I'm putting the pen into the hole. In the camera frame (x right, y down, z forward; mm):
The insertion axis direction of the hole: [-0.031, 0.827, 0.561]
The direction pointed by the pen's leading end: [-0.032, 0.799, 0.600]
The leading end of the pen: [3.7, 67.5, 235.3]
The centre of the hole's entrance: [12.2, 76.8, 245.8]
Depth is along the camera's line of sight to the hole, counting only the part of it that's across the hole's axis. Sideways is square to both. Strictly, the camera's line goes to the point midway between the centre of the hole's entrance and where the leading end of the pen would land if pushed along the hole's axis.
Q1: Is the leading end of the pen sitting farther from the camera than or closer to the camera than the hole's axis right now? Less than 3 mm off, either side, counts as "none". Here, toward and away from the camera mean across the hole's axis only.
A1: closer
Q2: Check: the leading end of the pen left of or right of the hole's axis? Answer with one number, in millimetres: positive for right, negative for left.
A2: -8.5
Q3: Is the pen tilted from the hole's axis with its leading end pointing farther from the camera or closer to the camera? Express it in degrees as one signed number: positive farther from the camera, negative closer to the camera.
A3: +3
